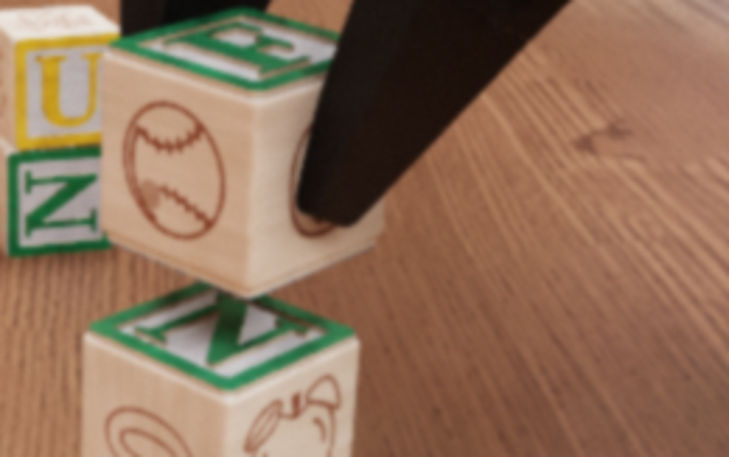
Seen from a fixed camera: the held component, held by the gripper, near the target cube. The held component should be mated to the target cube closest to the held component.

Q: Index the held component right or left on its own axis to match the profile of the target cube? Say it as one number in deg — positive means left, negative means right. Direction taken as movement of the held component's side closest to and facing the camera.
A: -1
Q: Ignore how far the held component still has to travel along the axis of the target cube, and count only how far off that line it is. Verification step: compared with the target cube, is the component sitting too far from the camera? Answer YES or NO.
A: YES
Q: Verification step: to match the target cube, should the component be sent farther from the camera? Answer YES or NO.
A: NO
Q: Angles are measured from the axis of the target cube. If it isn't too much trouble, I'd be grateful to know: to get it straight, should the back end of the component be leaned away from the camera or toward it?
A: Away
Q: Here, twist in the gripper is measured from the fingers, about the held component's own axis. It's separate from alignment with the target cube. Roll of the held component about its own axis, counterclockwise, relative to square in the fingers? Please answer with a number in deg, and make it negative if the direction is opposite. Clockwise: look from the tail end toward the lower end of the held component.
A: -1
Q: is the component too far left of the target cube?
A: no
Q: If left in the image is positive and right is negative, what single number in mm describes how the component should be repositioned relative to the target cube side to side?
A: +2.2 mm
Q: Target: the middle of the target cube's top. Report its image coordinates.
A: (222, 328)
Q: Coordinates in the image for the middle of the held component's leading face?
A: (241, 241)
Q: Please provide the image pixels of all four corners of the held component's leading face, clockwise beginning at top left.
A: (100, 239), (235, 189), (382, 243), (248, 301)
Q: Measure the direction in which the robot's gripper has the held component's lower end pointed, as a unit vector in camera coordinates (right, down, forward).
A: [-0.02, 0.91, 0.40]
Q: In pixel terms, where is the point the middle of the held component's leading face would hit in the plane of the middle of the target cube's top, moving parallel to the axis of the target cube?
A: (237, 321)
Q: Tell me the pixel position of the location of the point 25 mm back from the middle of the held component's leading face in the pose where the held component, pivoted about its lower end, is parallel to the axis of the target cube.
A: (249, 75)
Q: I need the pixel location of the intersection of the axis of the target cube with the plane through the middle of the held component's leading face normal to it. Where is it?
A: (225, 248)
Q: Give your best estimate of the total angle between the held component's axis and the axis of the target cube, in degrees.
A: 2°
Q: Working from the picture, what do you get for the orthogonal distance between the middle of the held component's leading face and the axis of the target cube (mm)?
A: 3.7 mm
